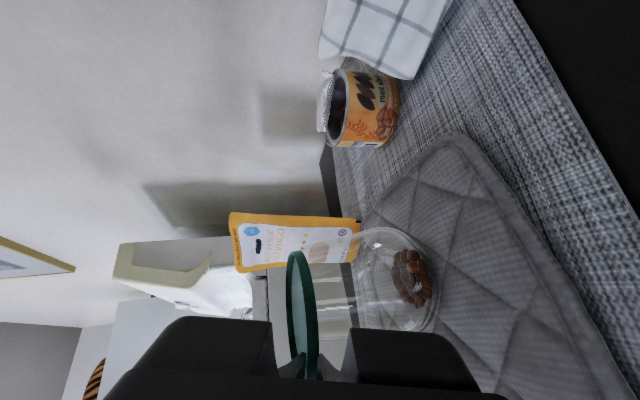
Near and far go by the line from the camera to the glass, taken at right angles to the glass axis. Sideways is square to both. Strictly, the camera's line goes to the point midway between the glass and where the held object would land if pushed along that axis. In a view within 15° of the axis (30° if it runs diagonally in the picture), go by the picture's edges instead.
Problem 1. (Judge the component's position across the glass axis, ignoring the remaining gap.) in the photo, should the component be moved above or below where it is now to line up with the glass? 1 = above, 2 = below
1
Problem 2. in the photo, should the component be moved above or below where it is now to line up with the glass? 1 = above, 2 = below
1
